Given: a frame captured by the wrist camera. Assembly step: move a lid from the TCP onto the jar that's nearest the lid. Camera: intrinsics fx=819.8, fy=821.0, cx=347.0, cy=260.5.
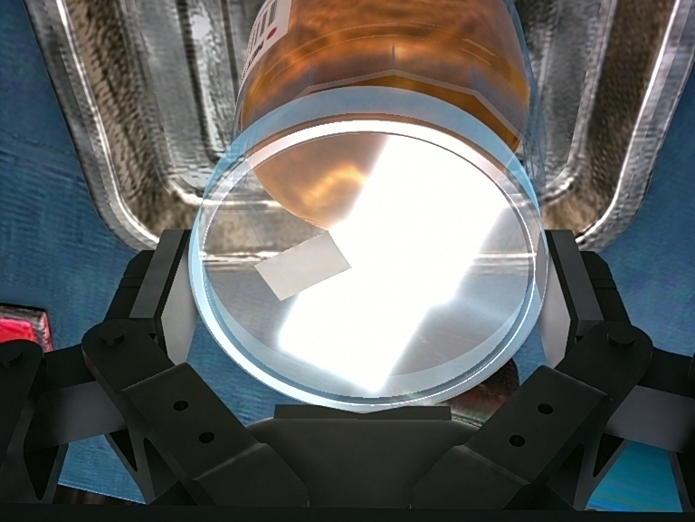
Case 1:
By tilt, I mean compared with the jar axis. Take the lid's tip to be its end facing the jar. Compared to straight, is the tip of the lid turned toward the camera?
No
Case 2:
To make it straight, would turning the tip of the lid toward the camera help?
Yes
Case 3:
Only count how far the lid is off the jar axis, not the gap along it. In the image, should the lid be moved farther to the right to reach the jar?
Yes
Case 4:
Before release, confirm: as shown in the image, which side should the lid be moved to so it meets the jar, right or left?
Right
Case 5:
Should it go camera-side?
Yes.
